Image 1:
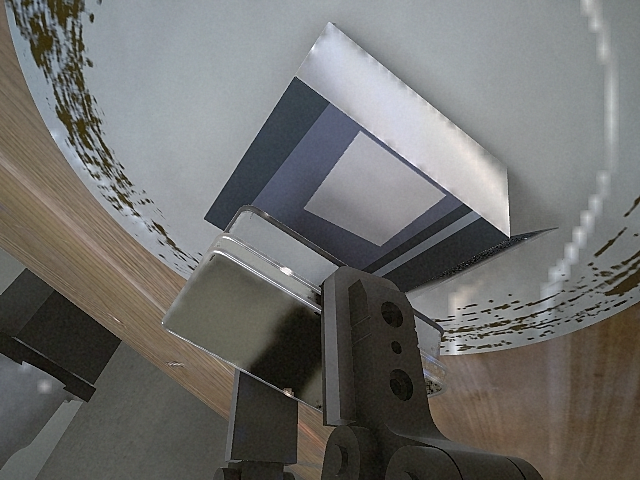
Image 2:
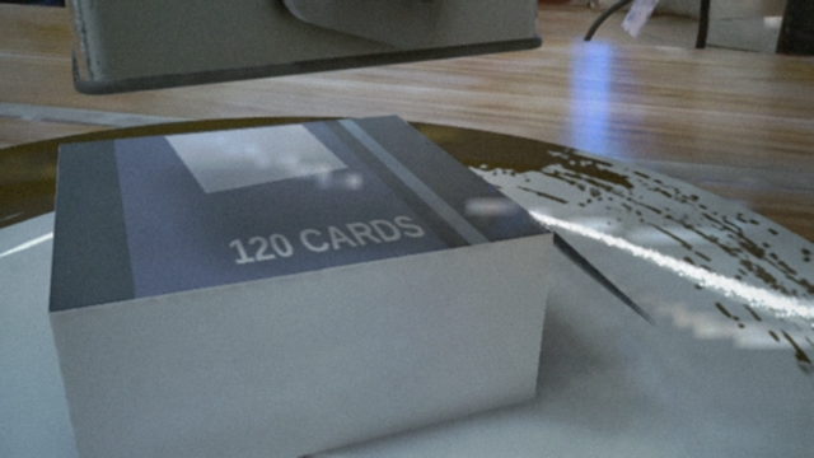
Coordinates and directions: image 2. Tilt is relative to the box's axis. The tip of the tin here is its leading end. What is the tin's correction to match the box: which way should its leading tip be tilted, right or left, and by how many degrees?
Left, 3 degrees

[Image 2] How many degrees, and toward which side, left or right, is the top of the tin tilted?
3 degrees, left

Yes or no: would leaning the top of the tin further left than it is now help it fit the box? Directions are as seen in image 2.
no

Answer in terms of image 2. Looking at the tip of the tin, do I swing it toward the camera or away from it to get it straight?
Away

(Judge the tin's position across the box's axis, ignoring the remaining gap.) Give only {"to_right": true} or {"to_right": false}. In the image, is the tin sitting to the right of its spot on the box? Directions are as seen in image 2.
{"to_right": true}

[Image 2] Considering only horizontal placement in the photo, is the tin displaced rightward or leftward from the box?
It's displaced rightward.

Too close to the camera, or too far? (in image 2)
Too close.

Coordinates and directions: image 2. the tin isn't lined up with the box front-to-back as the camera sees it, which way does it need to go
back, away from the camera

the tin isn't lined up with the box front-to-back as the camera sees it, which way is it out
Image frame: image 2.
forward, toward the camera
